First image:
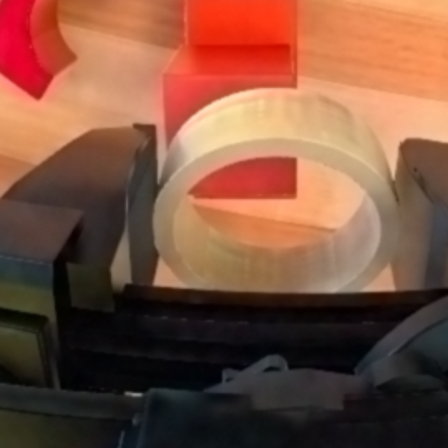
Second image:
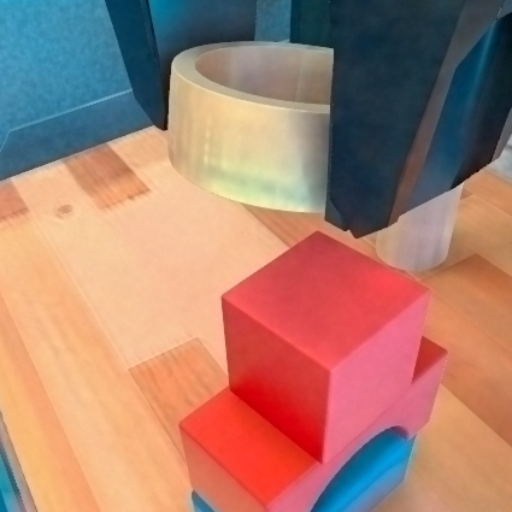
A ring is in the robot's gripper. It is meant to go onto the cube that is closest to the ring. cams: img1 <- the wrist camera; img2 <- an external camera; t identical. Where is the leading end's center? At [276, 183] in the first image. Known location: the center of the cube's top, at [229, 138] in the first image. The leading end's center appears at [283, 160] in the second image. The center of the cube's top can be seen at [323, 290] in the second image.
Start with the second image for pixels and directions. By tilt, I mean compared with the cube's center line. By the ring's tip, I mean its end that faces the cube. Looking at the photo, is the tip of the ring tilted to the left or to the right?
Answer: To the left.
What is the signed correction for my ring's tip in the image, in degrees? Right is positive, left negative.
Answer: 10°
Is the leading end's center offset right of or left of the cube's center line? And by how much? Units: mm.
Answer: Left, 8 mm
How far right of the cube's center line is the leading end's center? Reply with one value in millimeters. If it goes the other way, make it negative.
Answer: -8
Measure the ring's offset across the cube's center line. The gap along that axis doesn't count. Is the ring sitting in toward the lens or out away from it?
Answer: out
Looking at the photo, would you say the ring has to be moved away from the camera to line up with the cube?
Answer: No
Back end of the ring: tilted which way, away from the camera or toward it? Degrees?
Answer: Away from the camera, 10°
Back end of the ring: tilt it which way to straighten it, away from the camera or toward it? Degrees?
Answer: Toward the camera, 10°
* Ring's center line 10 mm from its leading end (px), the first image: [276, 219]
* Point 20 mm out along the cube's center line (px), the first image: [223, 174]
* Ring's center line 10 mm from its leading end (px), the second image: [293, 102]
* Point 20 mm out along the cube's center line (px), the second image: [327, 203]
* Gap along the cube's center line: 25 mm
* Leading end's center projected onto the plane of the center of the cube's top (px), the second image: [285, 269]
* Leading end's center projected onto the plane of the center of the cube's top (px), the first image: [274, 136]
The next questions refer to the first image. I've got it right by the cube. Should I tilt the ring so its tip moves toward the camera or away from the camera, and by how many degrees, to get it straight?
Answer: Tip away from the camera, 14°
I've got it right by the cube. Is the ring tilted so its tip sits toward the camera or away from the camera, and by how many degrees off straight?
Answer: Tip toward the camera, 14°
